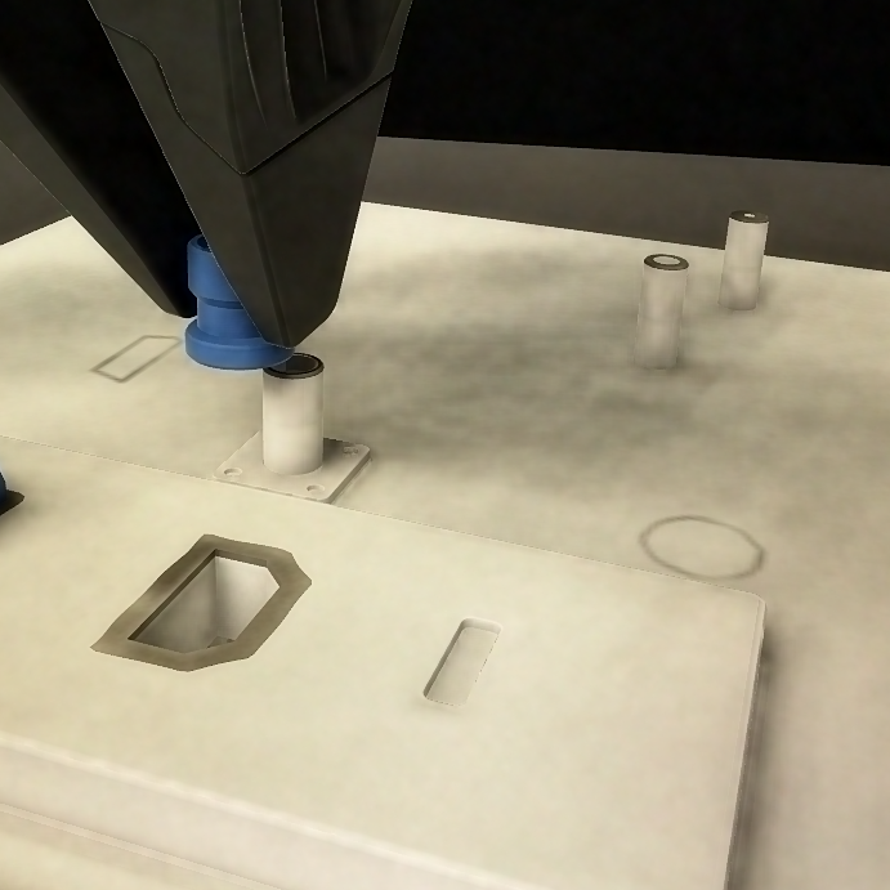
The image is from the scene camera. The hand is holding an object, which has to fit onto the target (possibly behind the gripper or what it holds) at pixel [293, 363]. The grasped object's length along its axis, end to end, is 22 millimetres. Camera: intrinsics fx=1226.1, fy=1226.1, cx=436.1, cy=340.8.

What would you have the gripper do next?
Move the object 0.0070 m right and 0.0033 m farther from the camera. Then slide it straight on.
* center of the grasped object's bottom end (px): (241, 351)
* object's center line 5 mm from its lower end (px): (240, 316)
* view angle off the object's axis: 69°
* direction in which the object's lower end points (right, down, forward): [-0.05, 0.94, 0.34]
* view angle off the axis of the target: 67°
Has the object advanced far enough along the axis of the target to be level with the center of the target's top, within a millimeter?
no
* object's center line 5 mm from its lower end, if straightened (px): (240, 316)
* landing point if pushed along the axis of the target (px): (241, 373)
